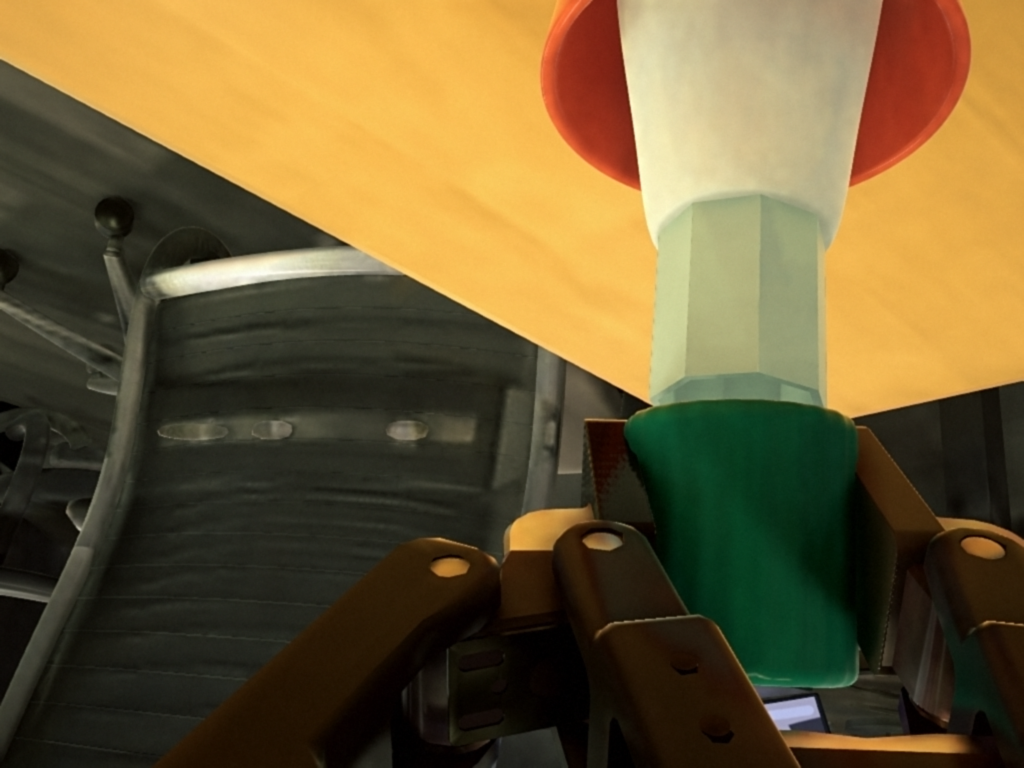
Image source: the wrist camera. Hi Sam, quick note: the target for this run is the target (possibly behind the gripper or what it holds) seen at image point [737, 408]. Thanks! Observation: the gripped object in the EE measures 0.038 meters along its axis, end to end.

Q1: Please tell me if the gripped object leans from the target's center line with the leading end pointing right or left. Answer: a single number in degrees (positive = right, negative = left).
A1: -1
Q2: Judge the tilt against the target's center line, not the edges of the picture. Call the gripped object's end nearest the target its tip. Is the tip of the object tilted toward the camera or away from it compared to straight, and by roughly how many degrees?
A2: Toward the camera, 11°
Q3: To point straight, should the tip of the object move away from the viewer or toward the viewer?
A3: away
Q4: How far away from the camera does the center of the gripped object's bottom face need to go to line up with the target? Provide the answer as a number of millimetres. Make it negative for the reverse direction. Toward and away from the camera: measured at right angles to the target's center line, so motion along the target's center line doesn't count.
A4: 11
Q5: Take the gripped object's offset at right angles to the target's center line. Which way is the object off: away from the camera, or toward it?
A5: toward
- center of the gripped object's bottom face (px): [738, 420]
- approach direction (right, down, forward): [0.10, -0.91, 0.40]
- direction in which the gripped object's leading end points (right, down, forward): [0.05, -0.97, 0.22]
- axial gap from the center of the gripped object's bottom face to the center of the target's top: 6 mm
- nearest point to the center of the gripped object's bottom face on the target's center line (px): [736, 445]
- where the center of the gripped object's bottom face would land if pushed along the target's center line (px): [738, 382]
